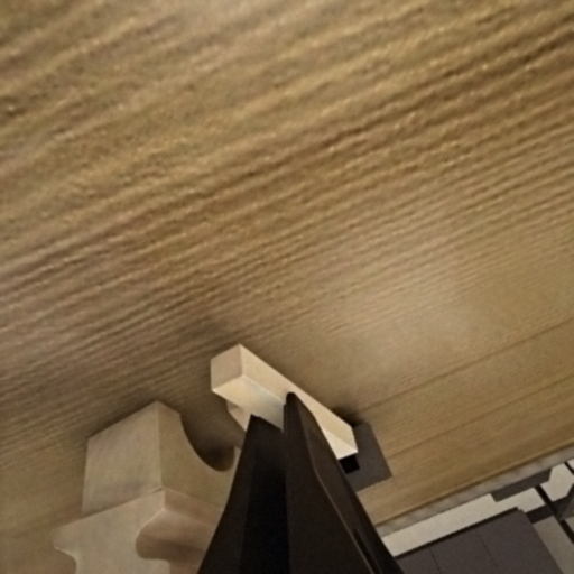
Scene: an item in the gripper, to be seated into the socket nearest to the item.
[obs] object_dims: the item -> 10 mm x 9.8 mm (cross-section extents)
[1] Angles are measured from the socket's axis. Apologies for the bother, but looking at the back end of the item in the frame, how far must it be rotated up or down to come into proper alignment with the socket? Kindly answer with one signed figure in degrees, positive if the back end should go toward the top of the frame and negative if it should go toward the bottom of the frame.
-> -12°

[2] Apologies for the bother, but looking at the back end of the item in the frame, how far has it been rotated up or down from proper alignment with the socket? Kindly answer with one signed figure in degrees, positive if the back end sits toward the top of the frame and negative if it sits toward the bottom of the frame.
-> +12°

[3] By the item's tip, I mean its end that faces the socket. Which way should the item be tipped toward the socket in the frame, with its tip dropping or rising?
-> rising

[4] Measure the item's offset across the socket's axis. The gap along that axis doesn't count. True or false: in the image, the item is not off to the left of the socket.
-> True

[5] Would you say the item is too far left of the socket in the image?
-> No

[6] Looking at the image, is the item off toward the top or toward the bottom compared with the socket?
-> It's off toward the top of the image.

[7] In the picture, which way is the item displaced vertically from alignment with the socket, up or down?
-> Up

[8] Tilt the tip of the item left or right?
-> Left

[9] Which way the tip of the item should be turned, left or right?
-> It should be turned to the left.

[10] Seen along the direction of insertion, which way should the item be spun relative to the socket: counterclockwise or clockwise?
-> It should be spun counterclockwise.

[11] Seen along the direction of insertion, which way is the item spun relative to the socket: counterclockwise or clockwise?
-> It's spun clockwise.
